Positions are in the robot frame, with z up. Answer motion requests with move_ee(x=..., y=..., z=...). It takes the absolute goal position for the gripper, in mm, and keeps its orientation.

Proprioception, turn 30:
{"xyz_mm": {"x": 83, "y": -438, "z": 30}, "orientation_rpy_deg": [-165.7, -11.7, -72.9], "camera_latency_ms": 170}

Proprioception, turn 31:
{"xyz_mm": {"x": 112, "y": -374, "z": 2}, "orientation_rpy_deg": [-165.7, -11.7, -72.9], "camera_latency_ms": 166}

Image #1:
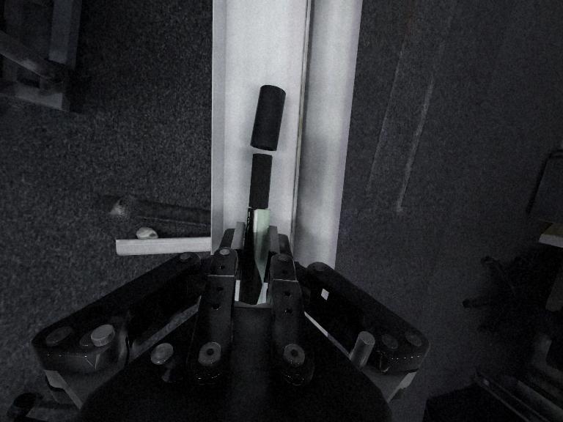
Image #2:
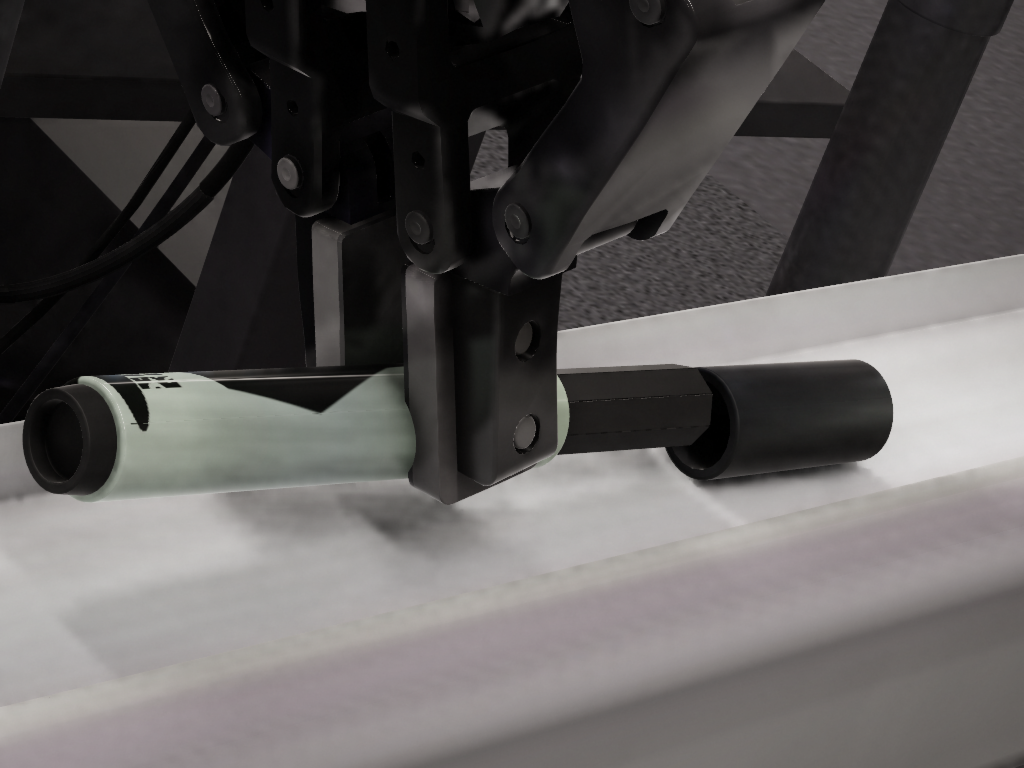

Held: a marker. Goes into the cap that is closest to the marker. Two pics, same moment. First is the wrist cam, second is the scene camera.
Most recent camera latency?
166 ms
